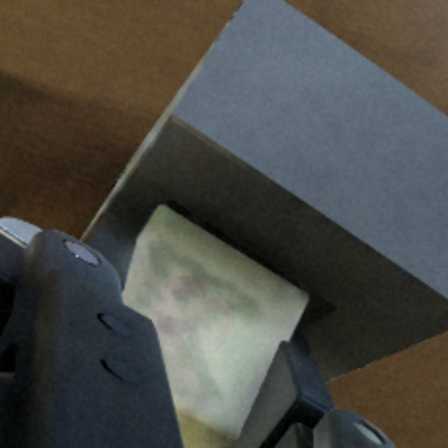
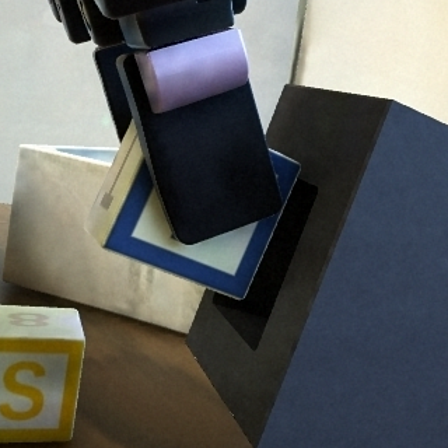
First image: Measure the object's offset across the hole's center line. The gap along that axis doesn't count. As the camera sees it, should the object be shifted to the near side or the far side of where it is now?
the far side
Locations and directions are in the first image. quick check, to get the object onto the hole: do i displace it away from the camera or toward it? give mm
away from the camera, 4.9 mm
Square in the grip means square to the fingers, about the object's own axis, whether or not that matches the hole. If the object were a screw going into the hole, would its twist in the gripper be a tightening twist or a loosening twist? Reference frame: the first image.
It would be a loosening twist of 5 degrees.
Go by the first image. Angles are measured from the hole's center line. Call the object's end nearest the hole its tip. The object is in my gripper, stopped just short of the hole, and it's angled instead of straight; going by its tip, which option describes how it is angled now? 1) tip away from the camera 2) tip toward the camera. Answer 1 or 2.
1
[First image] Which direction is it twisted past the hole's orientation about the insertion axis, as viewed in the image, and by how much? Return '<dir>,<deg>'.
counterclockwise,5
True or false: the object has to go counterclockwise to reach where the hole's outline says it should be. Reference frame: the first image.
False.
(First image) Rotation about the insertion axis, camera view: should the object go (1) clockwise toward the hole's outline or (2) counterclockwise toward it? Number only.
1
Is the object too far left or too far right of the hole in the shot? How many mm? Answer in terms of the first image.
Left, 1.6 mm
